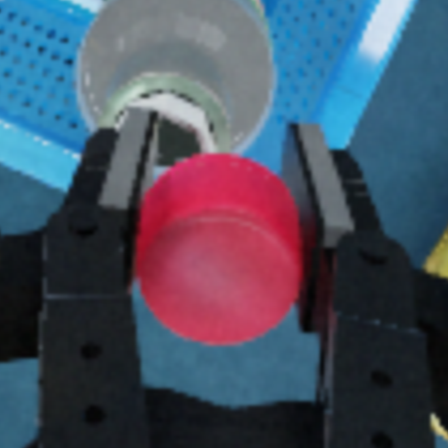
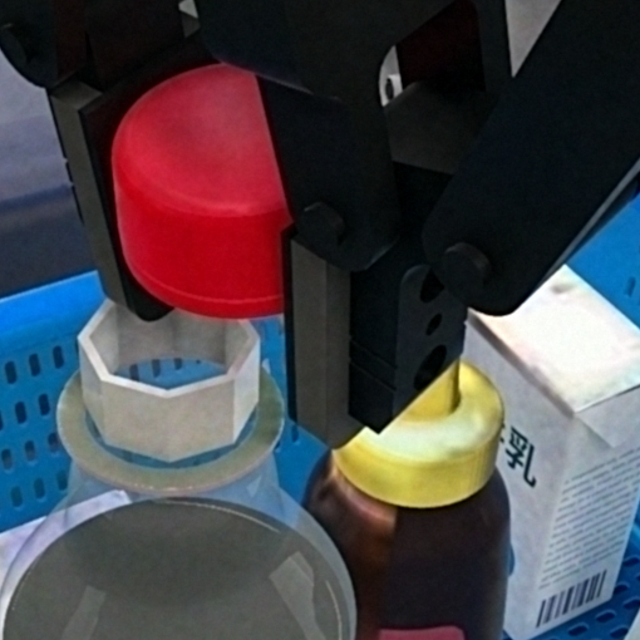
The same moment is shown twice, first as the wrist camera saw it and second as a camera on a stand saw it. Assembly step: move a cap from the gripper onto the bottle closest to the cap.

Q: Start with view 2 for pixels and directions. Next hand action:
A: Swing the cap's rear end 5° right and 7° to the far side, pivoting on its leading end. Move the cap 10.2 mm left and 9.1 mm to the far side. Then guide it straight on.
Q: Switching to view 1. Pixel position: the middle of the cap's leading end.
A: (218,222)
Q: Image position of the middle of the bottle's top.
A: (158,164)
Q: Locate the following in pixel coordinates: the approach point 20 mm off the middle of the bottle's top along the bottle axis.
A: (150,206)
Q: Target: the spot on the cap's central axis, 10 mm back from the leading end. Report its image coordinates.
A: (219,258)
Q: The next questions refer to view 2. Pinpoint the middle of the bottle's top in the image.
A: (169,337)
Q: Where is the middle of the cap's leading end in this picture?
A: (245,231)
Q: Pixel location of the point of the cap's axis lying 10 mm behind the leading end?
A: (239,170)
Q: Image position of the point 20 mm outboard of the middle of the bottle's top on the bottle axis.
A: (165,220)
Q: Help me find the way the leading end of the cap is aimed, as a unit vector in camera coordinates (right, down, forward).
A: [0.01, 0.64, 0.77]
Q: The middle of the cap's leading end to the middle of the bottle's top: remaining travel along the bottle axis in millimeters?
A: 25.0 mm
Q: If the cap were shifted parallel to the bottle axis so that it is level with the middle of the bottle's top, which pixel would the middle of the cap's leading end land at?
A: (243,380)
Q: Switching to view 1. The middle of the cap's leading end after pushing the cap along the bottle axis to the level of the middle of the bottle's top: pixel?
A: (219,167)
